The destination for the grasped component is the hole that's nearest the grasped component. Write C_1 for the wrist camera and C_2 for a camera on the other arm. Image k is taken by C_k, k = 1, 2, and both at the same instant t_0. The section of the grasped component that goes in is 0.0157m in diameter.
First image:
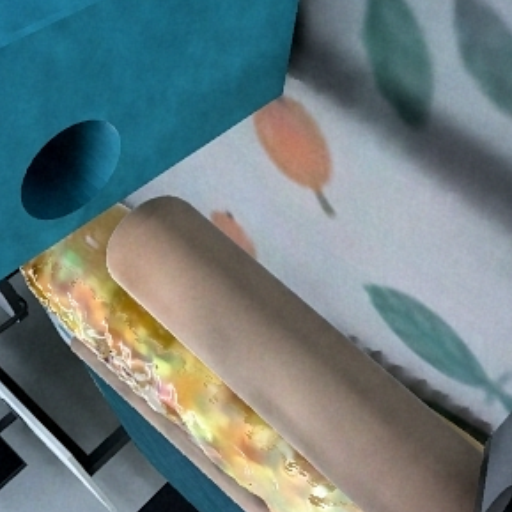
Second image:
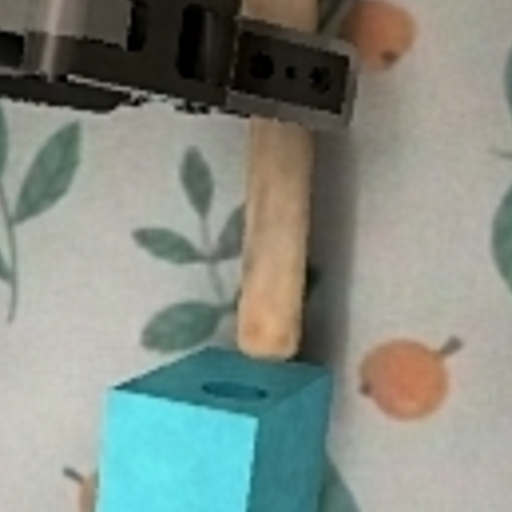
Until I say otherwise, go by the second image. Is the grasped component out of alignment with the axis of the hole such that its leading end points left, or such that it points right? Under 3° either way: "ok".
ok

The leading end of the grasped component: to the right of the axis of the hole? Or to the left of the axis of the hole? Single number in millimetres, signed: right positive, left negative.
7.2

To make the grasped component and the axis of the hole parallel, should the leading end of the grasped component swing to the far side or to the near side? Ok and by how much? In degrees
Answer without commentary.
0°
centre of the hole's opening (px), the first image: (73, 171)
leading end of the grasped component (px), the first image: (133, 224)
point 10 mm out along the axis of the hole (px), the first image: (119, 212)
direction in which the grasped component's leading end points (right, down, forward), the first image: [-0.74, -0.61, 0.29]
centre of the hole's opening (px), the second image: (234, 391)
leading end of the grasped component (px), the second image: (266, 359)
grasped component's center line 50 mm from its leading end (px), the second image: (279, 161)
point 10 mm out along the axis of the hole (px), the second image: (238, 353)
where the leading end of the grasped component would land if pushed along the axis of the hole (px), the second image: (262, 393)
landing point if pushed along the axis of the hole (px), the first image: (94, 189)
